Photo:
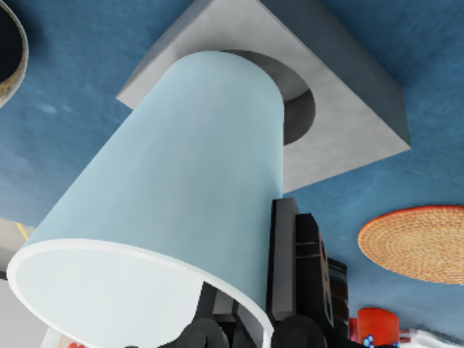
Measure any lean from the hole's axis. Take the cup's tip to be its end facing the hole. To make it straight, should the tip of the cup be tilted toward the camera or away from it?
The tip should be tilted 9° toward the camera.

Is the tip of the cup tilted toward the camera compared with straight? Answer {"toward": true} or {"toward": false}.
{"toward": false}

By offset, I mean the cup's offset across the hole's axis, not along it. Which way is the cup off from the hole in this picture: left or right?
left
